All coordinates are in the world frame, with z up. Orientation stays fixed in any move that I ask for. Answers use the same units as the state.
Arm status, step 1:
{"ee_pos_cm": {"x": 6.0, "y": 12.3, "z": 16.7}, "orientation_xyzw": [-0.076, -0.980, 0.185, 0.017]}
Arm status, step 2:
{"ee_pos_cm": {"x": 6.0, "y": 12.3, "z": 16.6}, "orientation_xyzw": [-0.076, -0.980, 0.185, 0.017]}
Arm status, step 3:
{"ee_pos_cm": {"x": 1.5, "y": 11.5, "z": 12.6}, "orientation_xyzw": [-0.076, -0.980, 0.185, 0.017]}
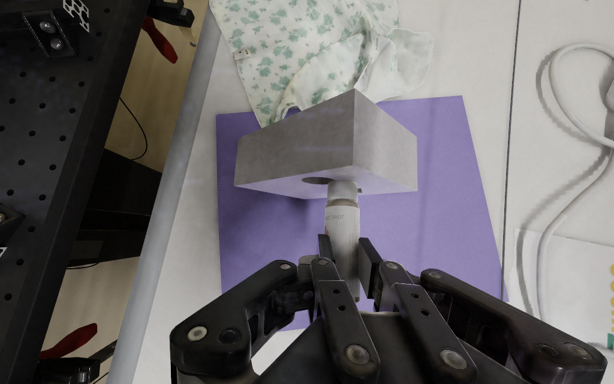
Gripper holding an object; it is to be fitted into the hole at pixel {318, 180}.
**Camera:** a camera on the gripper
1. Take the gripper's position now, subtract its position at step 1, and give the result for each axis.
{"x": -4.5, "y": -0.8, "z": -4.1}
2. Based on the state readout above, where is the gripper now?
{"x": 1.5, "y": 11.5, "z": 12.6}
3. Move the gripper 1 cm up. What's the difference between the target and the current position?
{"x": 0.0, "y": 0.0, "z": 1.0}
